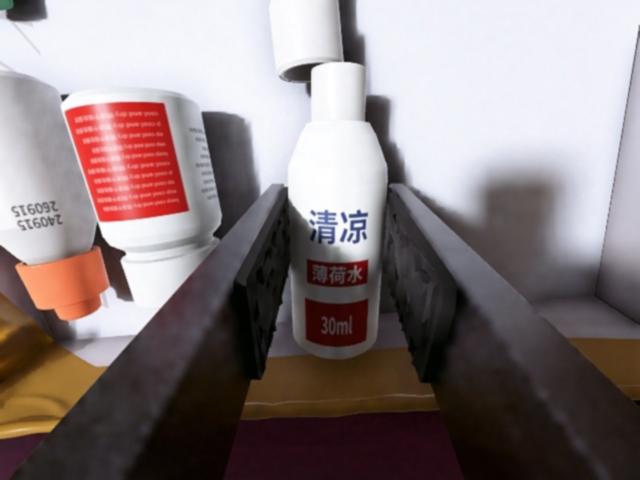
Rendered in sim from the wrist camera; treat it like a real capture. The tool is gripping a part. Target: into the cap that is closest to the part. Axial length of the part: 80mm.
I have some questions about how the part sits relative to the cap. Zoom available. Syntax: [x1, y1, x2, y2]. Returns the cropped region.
[190, 0, 470, 280]
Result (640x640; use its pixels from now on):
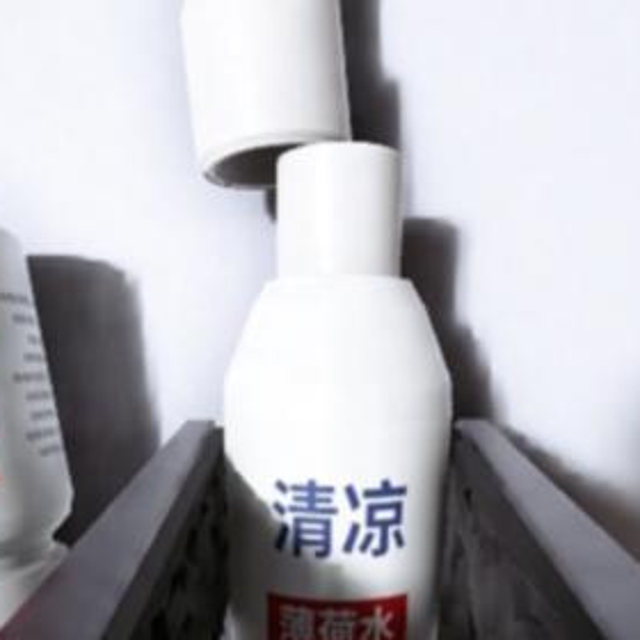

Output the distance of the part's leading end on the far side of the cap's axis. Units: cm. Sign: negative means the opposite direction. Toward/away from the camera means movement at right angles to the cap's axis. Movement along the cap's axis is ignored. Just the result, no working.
-0.46

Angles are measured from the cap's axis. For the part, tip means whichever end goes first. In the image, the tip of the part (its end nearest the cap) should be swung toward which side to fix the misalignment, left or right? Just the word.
left

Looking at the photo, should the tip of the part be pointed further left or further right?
It should be pointed further left.
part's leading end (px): (340, 160)
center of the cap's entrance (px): (275, 167)
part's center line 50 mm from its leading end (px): (333, 575)
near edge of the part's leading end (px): (341, 139)
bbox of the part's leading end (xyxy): [276, 139, 403, 176]
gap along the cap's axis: 0.13 cm
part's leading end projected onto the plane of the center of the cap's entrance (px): (339, 147)
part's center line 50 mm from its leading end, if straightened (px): (371, 577)
